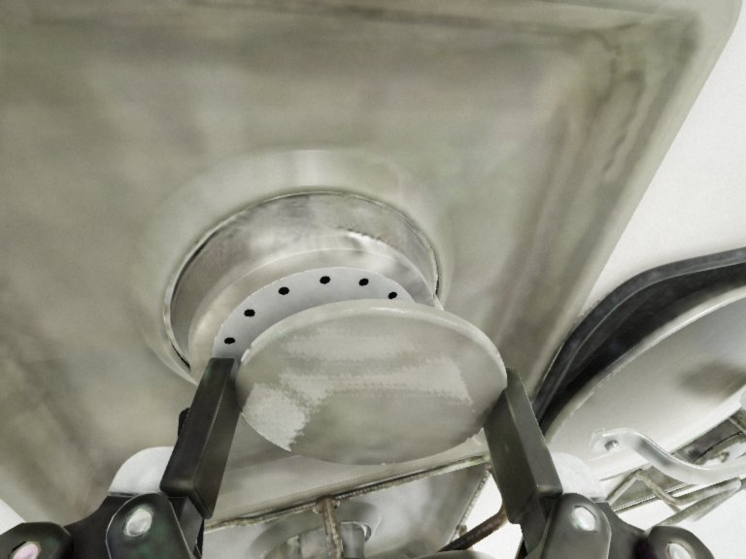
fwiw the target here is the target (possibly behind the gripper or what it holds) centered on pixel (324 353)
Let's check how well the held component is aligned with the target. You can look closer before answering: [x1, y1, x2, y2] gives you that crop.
[130, 80, 550, 500]
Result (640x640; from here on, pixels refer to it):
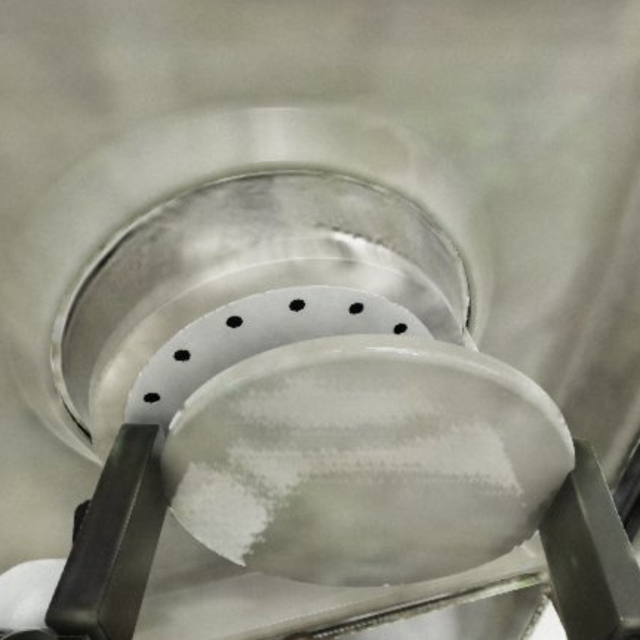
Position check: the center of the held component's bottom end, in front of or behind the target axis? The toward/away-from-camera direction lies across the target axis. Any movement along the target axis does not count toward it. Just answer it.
Behind
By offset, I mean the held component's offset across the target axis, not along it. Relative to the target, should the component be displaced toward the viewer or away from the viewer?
Toward the viewer
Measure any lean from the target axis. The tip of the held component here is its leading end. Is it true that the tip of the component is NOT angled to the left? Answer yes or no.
yes
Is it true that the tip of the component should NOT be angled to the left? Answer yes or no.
no
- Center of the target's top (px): (296, 416)
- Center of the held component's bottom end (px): (368, 476)
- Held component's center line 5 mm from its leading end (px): (368, 498)
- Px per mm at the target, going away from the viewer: 3.1
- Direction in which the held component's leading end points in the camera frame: [-0.02, -0.65, 0.76]
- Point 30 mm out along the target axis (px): (328, 542)
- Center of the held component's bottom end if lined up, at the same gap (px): (310, 472)
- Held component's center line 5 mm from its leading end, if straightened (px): (375, 496)
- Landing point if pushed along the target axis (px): (349, 423)
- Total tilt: 15°
